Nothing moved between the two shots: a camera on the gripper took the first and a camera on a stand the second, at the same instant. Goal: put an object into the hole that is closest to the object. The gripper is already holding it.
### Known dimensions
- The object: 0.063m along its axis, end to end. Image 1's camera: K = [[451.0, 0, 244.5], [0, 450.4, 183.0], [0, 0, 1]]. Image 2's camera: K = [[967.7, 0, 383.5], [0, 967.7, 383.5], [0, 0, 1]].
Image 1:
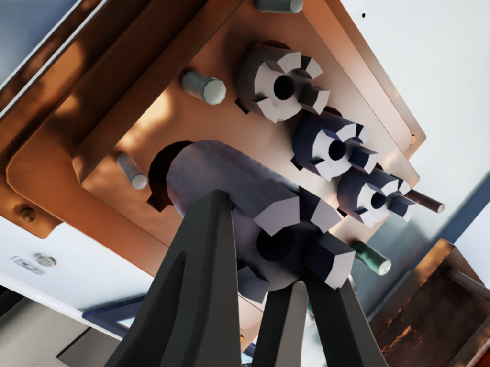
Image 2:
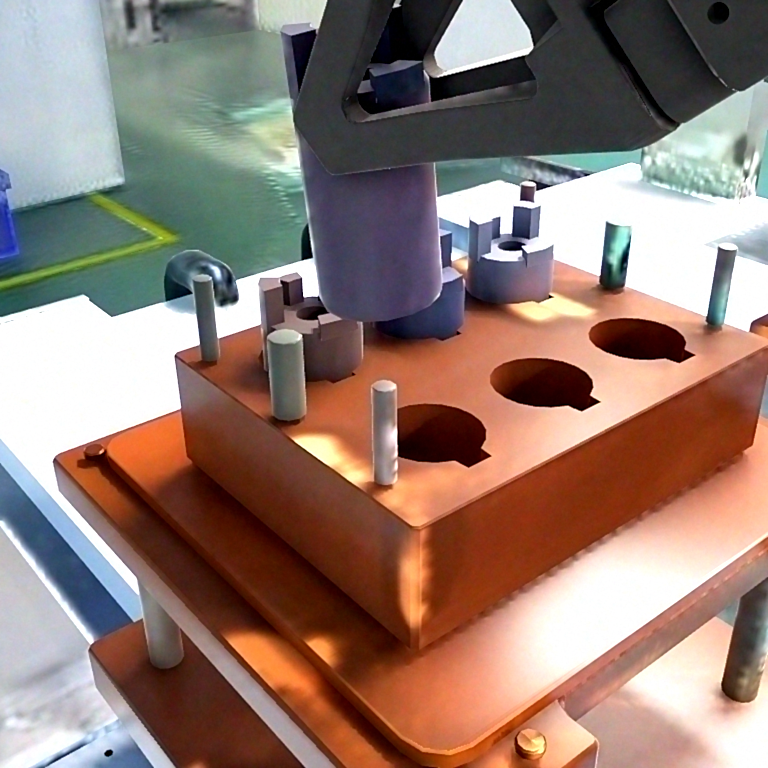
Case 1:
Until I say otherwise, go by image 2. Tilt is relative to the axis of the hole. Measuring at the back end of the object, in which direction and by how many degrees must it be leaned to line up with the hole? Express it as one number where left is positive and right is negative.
-4.5°

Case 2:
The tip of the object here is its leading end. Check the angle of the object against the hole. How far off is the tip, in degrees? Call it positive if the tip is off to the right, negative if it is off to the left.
+4.5°

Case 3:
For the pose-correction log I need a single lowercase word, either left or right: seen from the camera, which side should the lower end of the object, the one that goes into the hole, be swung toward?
left

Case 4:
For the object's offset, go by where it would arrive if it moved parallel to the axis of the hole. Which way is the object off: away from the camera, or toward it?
toward

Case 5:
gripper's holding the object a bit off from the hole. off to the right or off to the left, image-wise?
to the left

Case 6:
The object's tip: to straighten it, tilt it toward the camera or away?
Toward, by 3.6°.
